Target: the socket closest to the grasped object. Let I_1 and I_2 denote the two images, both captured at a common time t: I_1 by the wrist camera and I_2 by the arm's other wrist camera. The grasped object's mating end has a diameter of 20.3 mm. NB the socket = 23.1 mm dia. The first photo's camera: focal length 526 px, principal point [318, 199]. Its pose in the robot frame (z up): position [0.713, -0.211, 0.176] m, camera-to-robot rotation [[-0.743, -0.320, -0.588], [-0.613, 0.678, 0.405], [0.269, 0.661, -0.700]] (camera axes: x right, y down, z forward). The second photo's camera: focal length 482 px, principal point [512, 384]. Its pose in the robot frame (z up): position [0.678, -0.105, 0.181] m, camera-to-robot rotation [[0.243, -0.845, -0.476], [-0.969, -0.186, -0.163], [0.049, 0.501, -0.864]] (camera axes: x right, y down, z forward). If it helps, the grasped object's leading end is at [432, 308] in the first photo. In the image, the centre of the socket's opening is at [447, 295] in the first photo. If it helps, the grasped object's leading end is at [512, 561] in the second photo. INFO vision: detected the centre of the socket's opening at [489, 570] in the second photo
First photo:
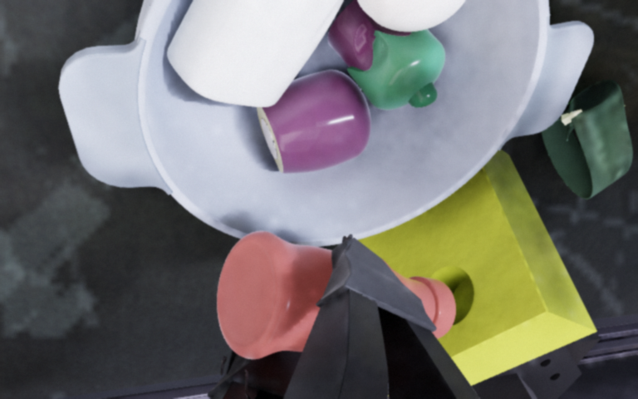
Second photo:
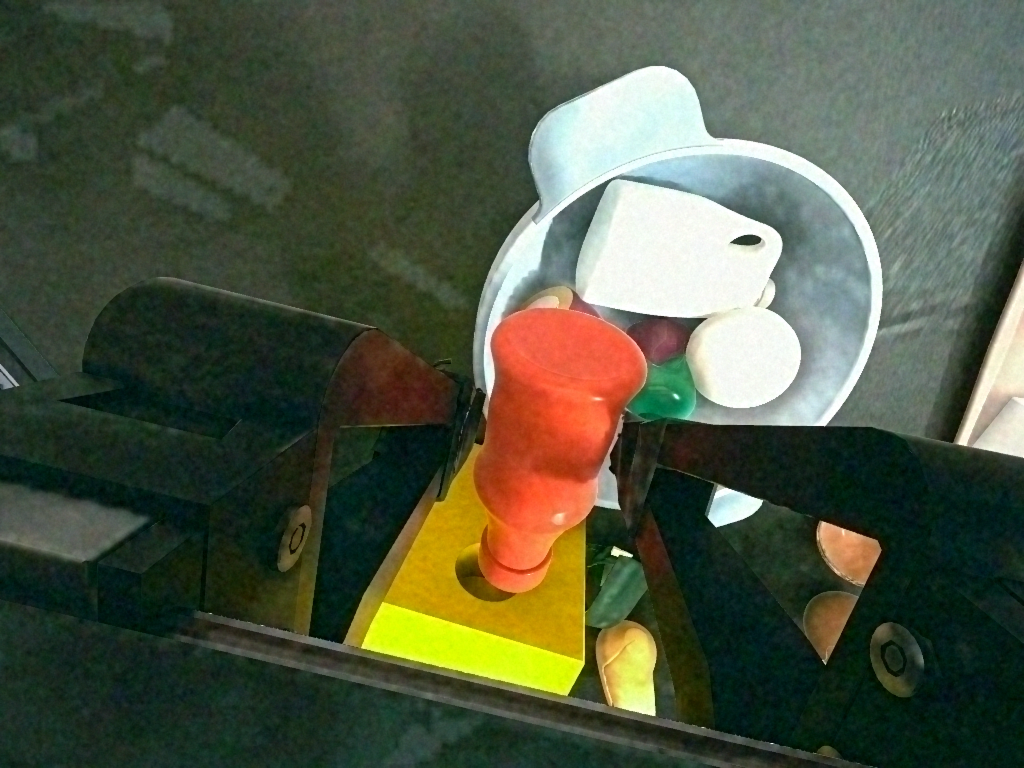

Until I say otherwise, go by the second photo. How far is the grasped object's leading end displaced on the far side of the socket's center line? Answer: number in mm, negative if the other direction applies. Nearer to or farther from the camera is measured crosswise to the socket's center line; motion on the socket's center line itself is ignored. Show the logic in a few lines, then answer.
The second photo: leading end at [512, 561], socket at [489, 570]
The first photo: leading end at [432, 308], socket at [447, 295]
Let g be the gap along the axis, d the offset away from the second photo's camera, and s the offset to the right in the second photo
s ≈ 5.7 mm
In the second photo it looks 4.3 mm out along the axis: 0.65 g + 0.76 d - 0.02 s = 4.3
In the first photo it looks 5.9 mm across the axis (down is positive): -0.81 d - 0.59 s = 5.9
Solving: g = 20.2 mm, d = -11.4 mm
Answer: -11.4

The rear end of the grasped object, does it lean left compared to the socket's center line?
Yes

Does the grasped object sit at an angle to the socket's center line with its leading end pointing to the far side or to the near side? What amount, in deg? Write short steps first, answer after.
Leading end at [512, 561]
50 mm back along its center line: [546, 434]
If it were straight, that would be at [562, 422]
The difference has a component of 14.7 px to the near side
At about 2.25 px/mm, that's 14.7 / 2.25 = 6.5 mm
Its rear end leans asin(6.5 / 50) = 7° that way, so its leading end points to the far side
Answer: Far side, 7 degrees
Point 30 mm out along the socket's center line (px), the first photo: [395, 277]
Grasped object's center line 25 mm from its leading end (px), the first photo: [382, 304]
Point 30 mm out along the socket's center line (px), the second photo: [511, 504]
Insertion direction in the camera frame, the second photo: [-0.24, 0.85, 0.48]
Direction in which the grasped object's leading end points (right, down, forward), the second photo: [-0.16, 0.80, 0.58]
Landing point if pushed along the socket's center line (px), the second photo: [496, 605]
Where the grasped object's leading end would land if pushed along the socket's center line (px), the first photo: [466, 319]

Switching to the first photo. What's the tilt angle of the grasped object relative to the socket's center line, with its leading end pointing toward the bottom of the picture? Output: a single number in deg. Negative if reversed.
-8

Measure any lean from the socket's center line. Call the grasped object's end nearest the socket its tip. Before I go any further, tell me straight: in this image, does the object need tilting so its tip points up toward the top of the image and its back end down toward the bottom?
No
